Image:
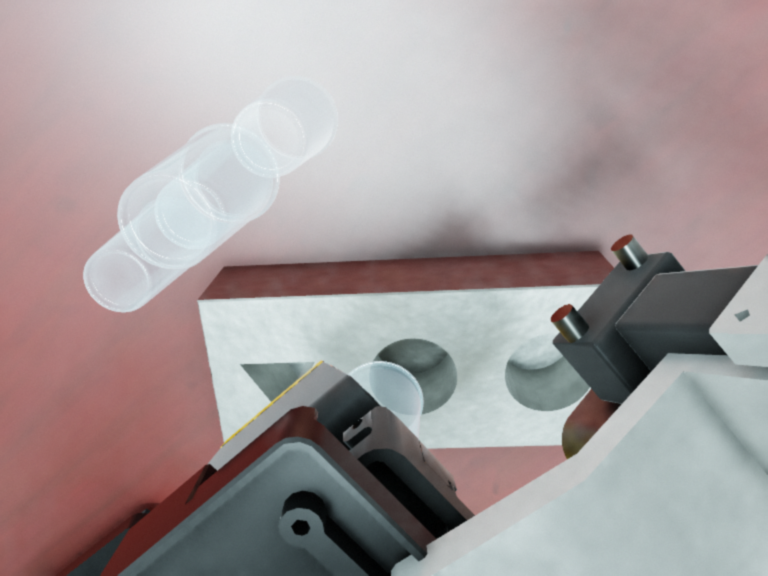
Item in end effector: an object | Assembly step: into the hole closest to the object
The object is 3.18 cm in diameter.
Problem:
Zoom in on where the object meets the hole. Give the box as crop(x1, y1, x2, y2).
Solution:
crop(240, 280, 470, 510)
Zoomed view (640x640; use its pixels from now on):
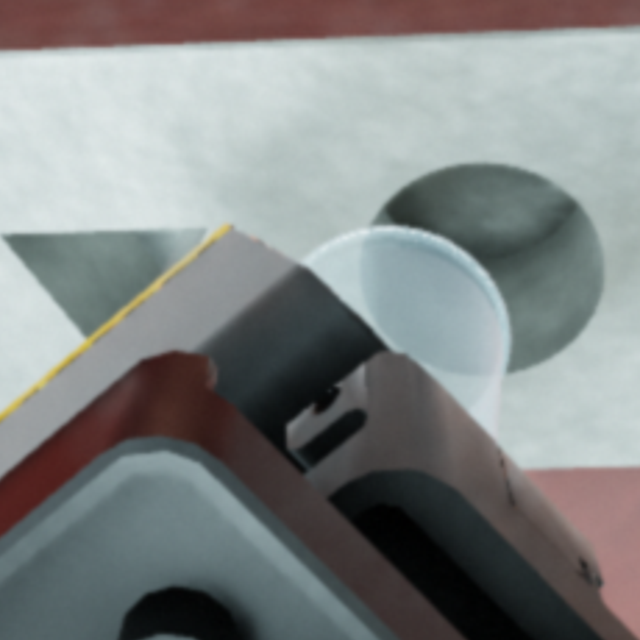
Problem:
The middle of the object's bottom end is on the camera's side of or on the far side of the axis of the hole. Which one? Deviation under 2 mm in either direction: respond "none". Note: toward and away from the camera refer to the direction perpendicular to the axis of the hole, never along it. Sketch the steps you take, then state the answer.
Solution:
Leading end at [389, 337], hole at [481, 272]
Gap along the axis ≈ 15.8 mm
Pushed straight in, it lands at [394, 276]
Its miss has a component of 6.6 px away from the camera
Scale that way ≈ 6.17 px/mm
Offset = 6.6 / 6.17 = 1.1 mm
Answer: none
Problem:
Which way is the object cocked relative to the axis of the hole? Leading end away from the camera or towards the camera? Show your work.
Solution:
Leading end at [389, 337]
10 mm back along its center line: [387, 371]
If it were straight, that would be at [386, 381]
The difference has a component of 9.6 px towards the camera
At about 6.67 px/mm, that's 9.6 / 6.67 = 1.4 mm
Its back end leans asin(1.4 / 10) = 8° that way, so its leading end points away from the camera
Answer: away
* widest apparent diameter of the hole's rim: 245 px
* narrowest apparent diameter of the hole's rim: 212 px
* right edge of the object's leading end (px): [510, 341]
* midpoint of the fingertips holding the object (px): [381, 480]
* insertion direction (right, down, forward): [0.03, -0.38, 0.92]
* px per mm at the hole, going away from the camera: 6.2
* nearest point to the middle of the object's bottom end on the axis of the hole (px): [482, 334]
